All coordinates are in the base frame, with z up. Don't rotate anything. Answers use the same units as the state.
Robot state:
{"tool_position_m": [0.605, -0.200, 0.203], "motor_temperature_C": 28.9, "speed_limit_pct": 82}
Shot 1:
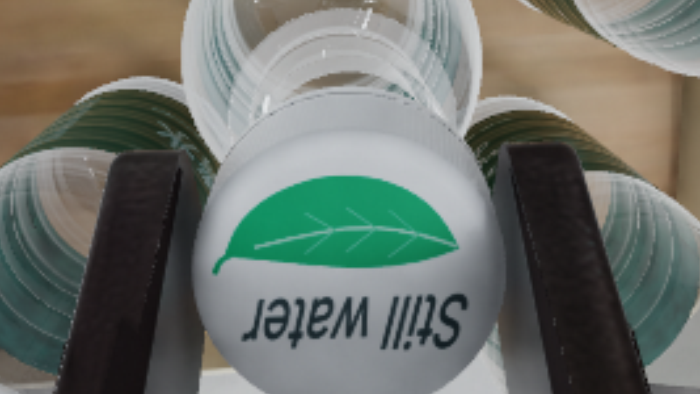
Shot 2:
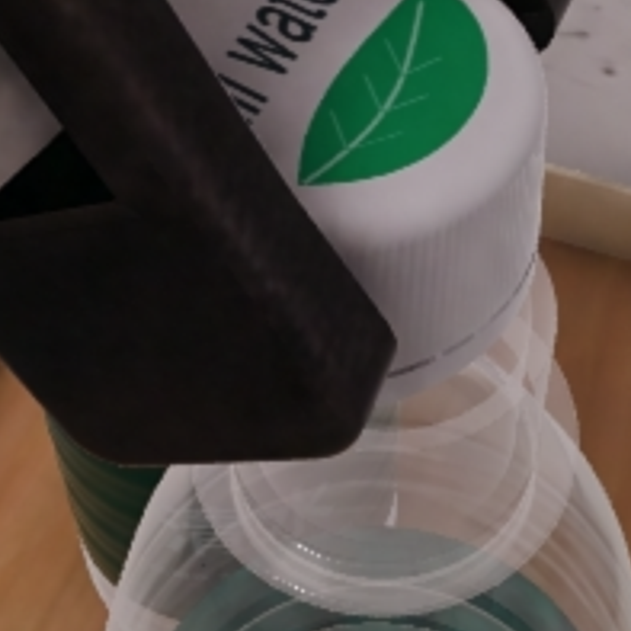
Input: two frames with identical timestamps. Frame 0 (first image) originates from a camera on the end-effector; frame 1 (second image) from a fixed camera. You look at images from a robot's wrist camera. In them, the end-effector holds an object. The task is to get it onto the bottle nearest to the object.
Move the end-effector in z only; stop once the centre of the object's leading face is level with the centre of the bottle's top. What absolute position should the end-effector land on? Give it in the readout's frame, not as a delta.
[0.605, -0.200, 0.198]

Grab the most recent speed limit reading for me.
82%

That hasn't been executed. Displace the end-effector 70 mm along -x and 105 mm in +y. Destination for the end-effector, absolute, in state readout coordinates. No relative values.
[0.535, -0.095, 0.203]
